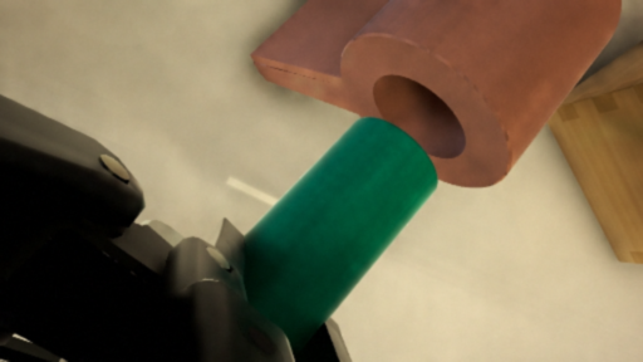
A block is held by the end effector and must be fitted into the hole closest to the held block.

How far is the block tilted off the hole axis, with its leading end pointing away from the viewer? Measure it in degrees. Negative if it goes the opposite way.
3

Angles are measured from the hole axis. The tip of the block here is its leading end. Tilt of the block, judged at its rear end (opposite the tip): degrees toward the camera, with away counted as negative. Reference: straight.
3°

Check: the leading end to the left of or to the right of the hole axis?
right

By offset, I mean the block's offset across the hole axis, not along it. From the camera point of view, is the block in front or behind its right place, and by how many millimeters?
In front, 3.8 mm

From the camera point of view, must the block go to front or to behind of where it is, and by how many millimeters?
To behind, 3.8 mm
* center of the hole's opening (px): (417, 118)
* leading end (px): (394, 155)
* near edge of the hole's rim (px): (436, 95)
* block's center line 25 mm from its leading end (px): (335, 221)
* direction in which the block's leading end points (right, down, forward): [0.65, -0.68, 0.33]
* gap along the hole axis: 14.9 mm
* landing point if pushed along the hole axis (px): (427, 118)
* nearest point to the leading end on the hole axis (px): (385, 155)
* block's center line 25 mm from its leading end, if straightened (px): (335, 224)
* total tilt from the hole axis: 4 deg
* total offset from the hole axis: 4.4 mm
